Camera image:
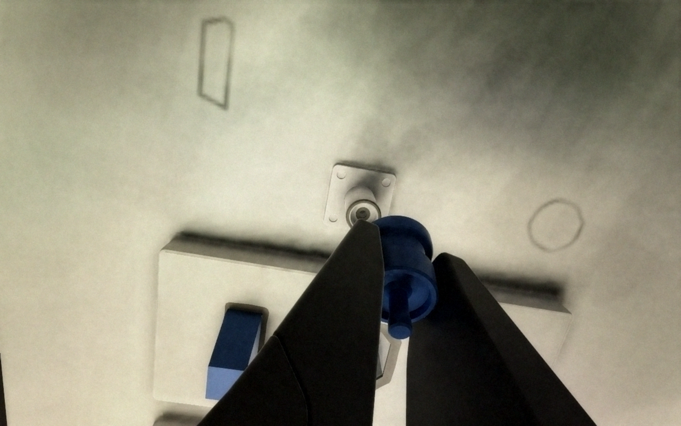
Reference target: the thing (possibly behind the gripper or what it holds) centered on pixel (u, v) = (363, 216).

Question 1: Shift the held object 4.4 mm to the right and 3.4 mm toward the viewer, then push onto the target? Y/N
No. That move goes the wrong way. Swing the held object's tail end 11° to the right and 12° toward the viewer, pivoting on its leading end. Move the held object 4.4 mm to the left and 3.4 mm toward the viewer. Then push it straight on.
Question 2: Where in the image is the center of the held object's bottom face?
[394, 244]
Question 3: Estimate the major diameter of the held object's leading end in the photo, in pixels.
73
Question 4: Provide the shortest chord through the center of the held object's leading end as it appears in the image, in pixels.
58
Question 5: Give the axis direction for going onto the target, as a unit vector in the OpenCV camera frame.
[-0.02, -0.29, 0.96]
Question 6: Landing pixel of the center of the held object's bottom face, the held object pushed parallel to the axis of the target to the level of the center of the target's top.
[385, 223]
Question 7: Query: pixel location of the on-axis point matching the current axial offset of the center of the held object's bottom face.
[368, 236]
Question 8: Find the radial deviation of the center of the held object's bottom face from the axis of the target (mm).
5.6
